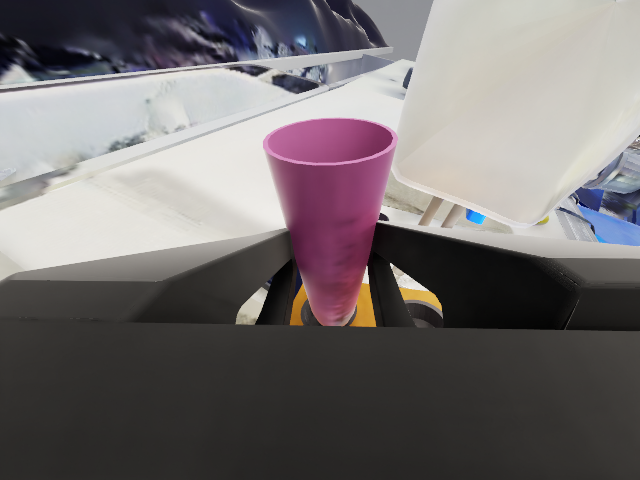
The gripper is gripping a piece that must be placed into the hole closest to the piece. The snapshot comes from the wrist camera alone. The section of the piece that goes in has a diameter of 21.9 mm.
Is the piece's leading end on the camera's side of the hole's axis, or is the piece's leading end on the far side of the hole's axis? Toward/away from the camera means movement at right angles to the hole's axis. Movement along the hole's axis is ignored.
Camera's side
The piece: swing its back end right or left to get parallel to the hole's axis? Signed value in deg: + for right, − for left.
-7
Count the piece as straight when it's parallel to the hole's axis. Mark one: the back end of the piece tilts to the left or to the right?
right
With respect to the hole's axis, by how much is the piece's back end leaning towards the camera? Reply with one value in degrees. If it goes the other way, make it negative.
6
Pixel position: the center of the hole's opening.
[328, 309]
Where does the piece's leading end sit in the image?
[333, 312]
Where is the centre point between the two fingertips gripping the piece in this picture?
[331, 239]
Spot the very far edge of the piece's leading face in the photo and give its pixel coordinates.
[329, 298]
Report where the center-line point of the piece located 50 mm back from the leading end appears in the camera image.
[332, 234]
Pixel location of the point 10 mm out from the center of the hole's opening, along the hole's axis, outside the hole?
[325, 296]
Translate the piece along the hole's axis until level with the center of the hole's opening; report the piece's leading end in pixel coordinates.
[334, 317]
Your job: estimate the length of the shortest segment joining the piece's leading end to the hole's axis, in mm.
6.2 mm
